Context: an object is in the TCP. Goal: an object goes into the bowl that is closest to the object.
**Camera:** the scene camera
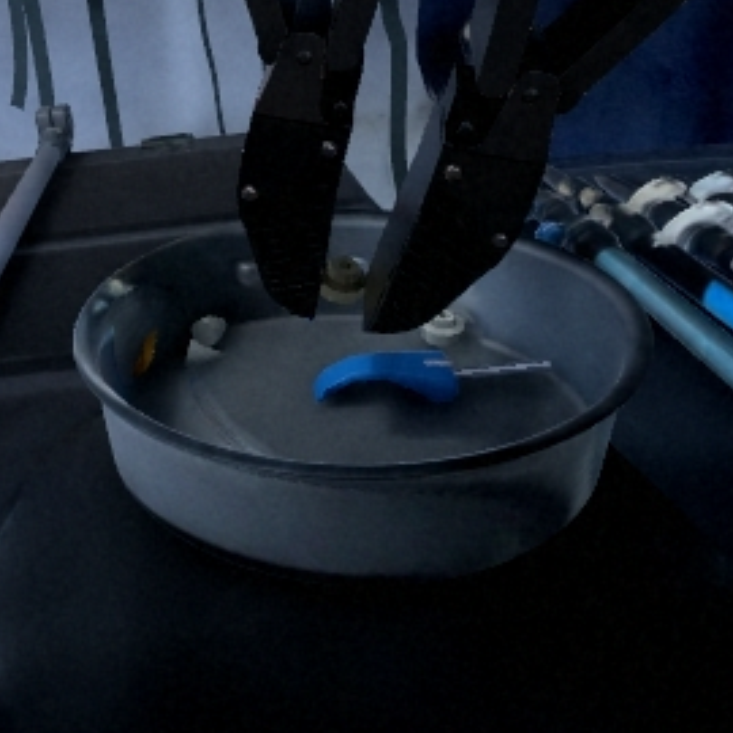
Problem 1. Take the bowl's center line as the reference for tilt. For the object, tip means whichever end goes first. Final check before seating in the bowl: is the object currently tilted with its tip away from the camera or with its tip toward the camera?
It is tilted with its tip 15° away from the camera.
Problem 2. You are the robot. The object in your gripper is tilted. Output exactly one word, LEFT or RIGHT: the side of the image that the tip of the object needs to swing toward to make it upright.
RIGHT
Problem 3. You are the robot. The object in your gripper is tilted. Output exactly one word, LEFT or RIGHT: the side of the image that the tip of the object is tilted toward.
LEFT
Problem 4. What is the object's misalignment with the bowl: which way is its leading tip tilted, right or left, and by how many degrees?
Left, 12 degrees
